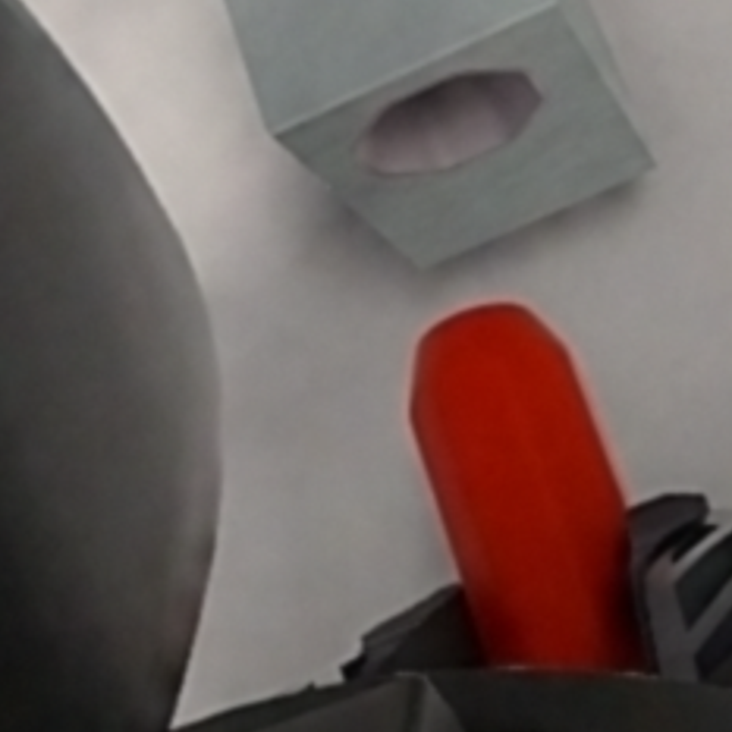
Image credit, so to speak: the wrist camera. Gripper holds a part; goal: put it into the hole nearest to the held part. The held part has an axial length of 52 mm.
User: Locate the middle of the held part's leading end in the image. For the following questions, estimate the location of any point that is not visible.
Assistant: [472, 330]
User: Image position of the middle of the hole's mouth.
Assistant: [450, 124]
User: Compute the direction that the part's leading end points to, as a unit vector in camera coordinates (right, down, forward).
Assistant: [-0.24, -0.83, 0.51]
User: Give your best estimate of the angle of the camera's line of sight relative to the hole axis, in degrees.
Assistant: 64
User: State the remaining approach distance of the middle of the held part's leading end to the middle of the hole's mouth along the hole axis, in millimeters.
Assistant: 23.3 mm
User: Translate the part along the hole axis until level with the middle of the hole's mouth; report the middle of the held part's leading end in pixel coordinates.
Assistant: [406, 145]
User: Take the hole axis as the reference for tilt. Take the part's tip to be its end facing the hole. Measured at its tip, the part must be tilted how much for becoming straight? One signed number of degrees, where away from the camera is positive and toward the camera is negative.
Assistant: -3°
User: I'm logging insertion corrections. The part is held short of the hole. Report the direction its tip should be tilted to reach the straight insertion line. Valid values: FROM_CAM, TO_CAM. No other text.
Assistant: TO_CAM
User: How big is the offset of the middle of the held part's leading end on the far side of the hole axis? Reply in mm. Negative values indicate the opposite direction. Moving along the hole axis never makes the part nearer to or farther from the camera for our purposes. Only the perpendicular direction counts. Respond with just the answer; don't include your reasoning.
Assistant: 1.1
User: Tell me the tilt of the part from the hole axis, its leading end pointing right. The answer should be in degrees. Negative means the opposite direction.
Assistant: 0
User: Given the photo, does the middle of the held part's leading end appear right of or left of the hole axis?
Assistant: Left
